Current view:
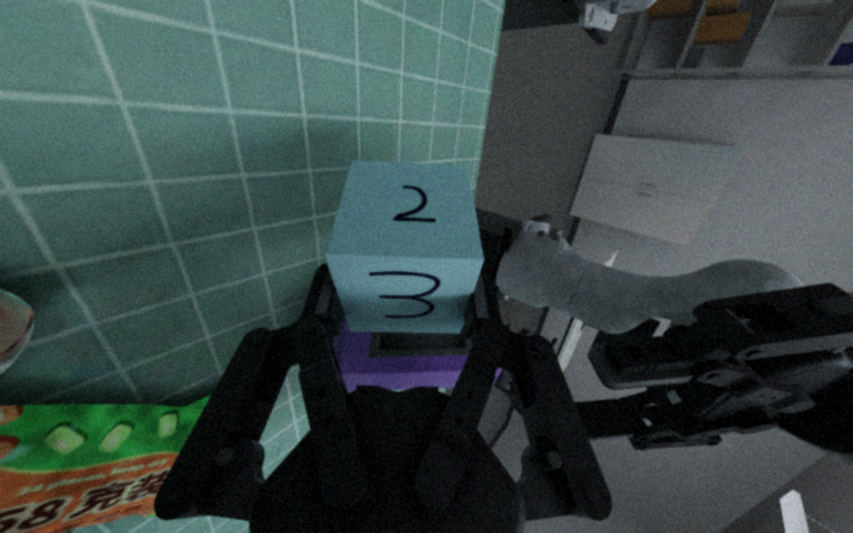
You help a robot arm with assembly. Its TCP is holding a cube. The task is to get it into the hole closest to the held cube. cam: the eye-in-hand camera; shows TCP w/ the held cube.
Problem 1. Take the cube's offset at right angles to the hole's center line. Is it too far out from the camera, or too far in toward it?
Too far in toward the camera, 13.3 mm.

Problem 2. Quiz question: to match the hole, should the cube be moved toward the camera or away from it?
Away from it

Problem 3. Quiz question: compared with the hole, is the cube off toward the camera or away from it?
Toward it

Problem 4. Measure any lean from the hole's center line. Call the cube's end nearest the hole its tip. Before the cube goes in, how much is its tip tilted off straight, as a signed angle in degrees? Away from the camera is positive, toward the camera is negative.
+2°

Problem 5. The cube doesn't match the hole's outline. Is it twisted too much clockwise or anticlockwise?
clockwise

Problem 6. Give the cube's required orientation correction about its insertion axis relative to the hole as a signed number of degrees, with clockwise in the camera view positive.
-2°

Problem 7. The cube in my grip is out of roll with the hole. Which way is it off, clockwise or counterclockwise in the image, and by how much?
Clockwise, by 2°.

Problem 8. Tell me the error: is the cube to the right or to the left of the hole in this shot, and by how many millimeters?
To the left, 9.7 millimeters

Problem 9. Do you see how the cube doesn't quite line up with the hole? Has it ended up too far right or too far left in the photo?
It's ended up too far left.
